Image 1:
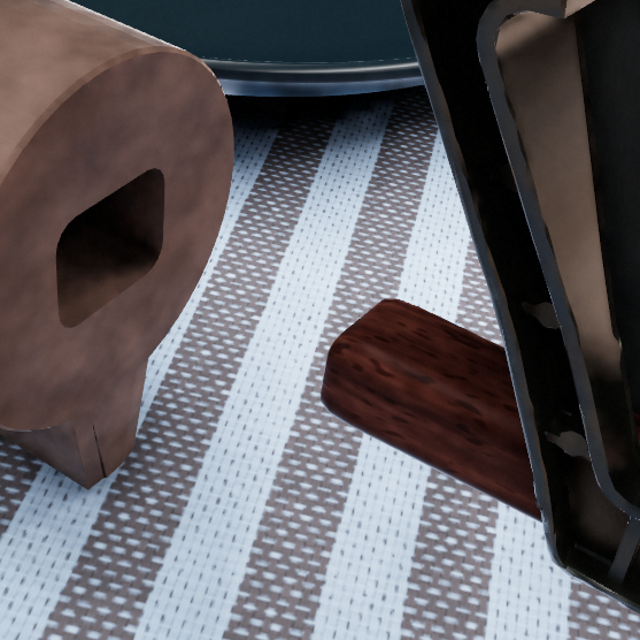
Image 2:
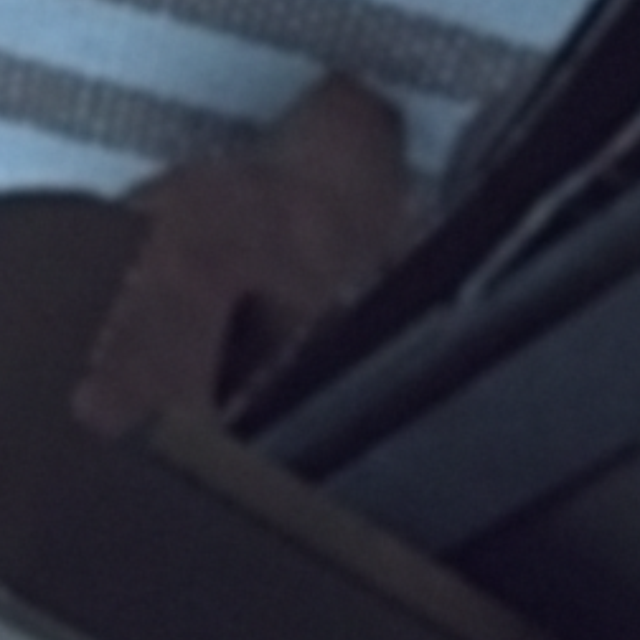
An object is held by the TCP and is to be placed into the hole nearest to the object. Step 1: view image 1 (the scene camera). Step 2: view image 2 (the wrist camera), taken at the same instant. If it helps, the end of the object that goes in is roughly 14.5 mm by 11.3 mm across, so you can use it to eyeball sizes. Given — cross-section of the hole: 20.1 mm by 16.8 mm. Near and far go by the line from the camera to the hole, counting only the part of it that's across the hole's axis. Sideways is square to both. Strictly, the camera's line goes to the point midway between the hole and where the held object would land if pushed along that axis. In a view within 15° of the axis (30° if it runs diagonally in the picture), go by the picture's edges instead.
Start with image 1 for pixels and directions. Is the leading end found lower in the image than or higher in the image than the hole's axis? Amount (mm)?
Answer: Higher, 3 mm

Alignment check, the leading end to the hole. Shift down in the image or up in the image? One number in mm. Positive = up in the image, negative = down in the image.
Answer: -3

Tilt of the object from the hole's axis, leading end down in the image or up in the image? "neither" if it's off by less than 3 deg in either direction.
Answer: neither

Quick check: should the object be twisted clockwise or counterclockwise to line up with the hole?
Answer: counterclockwise

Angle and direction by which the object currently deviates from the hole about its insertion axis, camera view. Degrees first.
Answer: 7° clockwise

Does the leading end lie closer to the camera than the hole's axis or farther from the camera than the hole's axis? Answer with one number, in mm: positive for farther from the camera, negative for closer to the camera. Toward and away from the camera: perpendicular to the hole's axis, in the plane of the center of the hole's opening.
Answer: 2

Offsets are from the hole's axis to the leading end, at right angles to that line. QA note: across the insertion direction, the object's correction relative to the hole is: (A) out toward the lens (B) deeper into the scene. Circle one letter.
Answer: A
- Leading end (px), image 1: (350, 347)
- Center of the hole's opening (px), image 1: (113, 247)
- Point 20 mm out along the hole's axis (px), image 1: (242, 315)
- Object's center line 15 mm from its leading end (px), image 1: (464, 405)
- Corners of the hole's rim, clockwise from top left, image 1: (54, 230), (165, 158), (162, 262), (59, 338)
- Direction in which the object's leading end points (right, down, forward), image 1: [-0.83, -0.40, 0.40]
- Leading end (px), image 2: (500, 211)
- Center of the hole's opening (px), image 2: (310, 392)
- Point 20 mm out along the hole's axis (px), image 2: (435, 294)
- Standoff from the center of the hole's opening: 33 mm
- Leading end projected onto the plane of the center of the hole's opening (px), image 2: (284, 384)
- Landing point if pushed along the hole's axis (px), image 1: (128, 232)

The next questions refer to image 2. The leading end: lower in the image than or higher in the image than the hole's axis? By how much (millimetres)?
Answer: Higher, 2 mm

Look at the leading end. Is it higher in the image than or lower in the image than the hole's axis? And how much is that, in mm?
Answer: Higher, 2 mm
